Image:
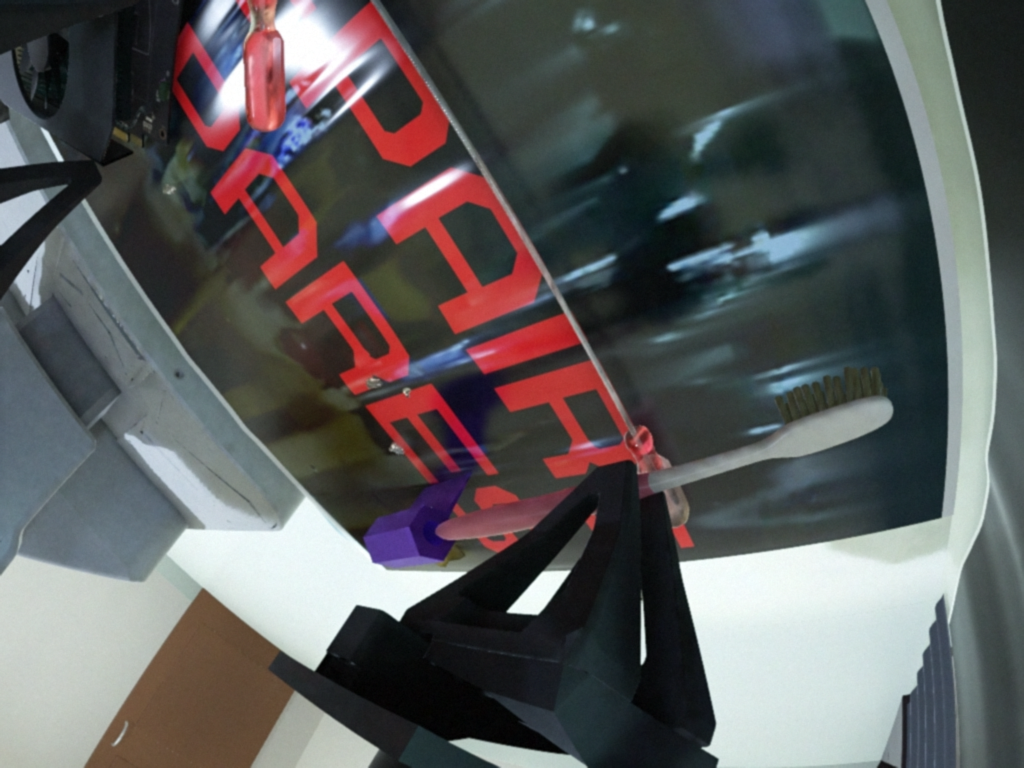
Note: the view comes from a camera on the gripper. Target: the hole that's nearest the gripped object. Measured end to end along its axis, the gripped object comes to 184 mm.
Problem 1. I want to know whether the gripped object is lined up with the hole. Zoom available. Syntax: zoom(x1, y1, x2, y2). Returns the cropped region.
zoom(380, 480, 500, 600)
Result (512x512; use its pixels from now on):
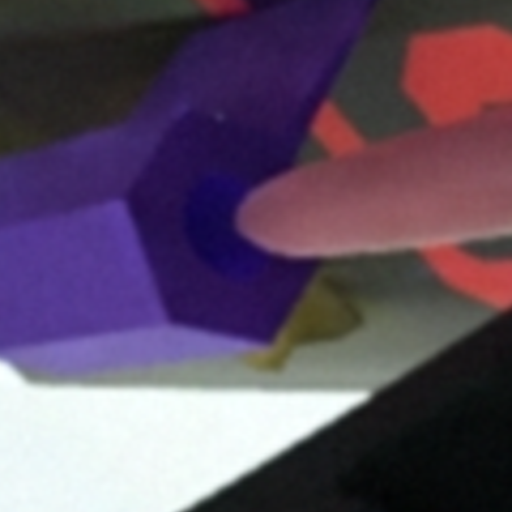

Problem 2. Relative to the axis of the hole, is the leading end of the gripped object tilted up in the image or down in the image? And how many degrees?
up, 1 degree

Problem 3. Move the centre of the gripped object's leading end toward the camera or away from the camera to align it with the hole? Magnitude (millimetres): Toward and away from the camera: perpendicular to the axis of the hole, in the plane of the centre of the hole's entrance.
away, 4.4 mm

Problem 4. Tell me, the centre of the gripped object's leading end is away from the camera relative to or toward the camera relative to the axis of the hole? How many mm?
toward, 4.4 mm

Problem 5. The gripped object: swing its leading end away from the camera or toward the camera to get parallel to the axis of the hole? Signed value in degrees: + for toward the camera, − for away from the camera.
2

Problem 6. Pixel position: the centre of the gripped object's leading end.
(246, 225)

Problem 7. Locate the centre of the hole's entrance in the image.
(229, 227)

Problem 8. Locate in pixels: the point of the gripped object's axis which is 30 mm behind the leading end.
(428, 186)

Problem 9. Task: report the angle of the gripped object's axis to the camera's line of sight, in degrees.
36 degrees

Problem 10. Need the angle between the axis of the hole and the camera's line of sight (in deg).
38 degrees

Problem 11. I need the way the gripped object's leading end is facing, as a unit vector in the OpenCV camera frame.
[-0.69, 0.34, 0.65]

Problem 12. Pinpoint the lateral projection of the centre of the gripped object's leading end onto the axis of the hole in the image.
(277, 216)

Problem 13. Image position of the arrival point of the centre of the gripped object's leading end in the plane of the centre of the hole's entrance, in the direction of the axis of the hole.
(198, 235)
